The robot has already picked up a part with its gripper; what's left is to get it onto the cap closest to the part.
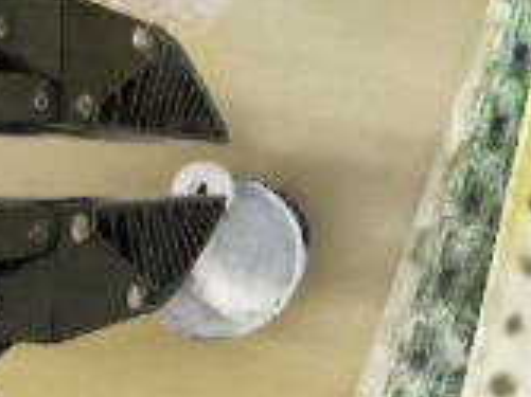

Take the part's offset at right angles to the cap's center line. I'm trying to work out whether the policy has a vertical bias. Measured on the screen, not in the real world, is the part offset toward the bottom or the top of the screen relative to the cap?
Top
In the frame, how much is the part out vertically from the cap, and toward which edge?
17.0 mm, toward the top edge
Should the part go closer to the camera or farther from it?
Closer
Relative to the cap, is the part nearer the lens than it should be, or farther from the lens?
Farther
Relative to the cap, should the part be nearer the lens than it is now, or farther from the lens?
Nearer
